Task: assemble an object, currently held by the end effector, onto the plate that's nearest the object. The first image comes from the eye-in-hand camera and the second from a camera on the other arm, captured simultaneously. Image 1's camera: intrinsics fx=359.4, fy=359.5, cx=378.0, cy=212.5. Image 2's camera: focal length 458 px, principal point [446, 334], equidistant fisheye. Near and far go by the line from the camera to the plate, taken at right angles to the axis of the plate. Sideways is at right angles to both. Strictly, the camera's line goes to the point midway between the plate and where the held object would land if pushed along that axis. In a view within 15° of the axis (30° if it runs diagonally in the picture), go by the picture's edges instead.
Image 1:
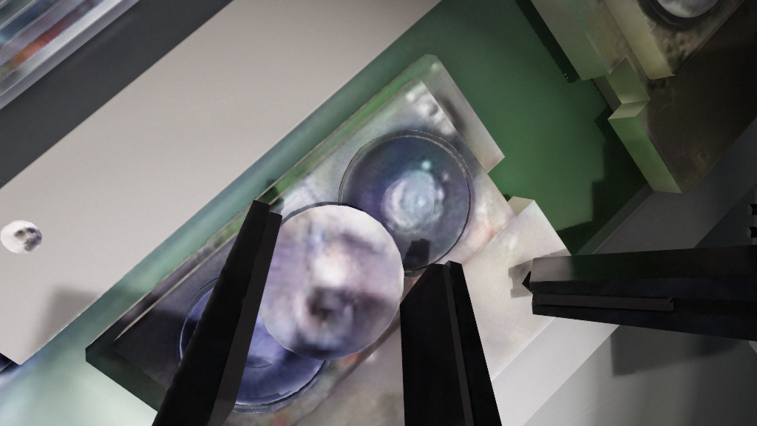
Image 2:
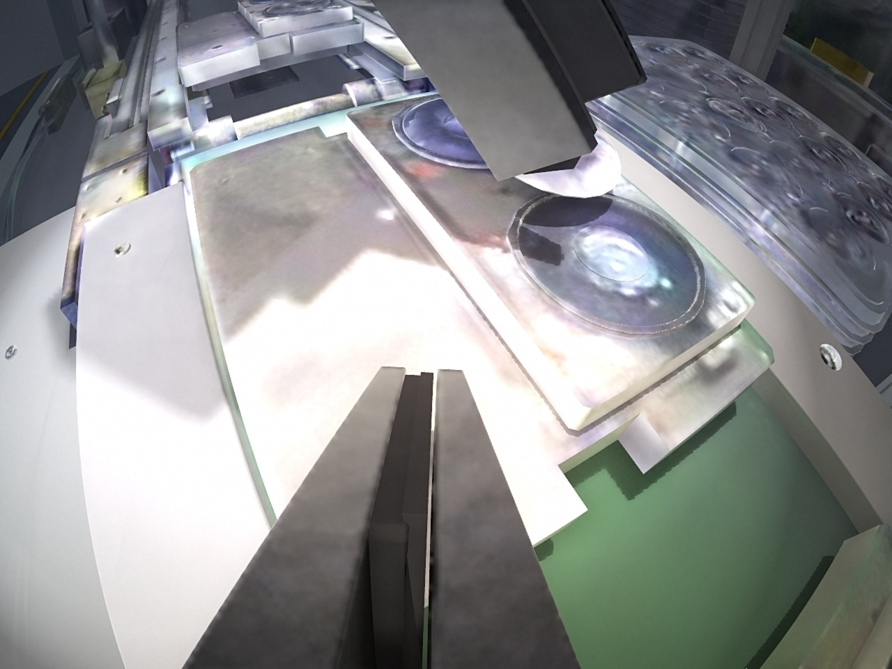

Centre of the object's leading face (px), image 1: [334, 281]
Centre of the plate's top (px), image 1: [338, 273]
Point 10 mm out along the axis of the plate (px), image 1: [343, 284]
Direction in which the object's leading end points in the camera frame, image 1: [-0.37, 0.07, 0.93]
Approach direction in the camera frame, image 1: [-0.26, -0.16, 0.95]
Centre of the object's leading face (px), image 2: [545, 135]
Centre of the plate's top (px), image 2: [529, 178]
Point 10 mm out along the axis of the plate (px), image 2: [535, 147]
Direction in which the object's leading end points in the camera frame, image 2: [-0.23, 0.44, 0.87]
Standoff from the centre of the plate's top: 12.7 mm
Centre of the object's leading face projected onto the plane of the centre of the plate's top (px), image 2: [537, 174]
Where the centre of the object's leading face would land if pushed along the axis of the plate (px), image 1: [329, 268]
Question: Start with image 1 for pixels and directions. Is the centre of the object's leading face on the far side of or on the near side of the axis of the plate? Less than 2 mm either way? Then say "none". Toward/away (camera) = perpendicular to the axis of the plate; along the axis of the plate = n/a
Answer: Near side
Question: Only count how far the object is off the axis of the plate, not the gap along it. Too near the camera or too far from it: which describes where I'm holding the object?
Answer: Too near the camera.
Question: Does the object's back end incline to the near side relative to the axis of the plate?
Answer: Yes
